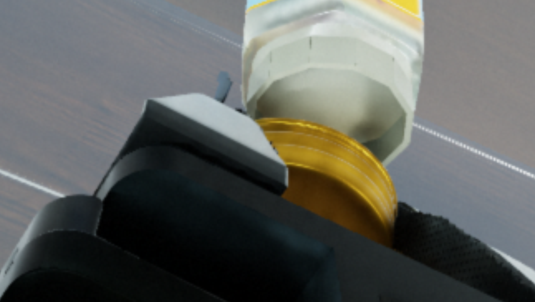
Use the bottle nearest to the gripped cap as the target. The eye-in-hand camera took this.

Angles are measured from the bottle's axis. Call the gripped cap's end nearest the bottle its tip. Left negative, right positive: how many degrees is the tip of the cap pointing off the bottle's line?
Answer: 4°

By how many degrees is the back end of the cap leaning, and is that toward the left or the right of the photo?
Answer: 4°, toward the left.

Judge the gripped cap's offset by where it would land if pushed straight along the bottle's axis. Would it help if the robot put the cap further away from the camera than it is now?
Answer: Yes

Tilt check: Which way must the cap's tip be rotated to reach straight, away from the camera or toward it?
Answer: The tip must be rotated 5° toward the camera.

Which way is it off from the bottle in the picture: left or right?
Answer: Left

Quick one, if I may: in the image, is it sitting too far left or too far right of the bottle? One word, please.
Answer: left

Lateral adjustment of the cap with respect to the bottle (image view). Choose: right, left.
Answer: Right
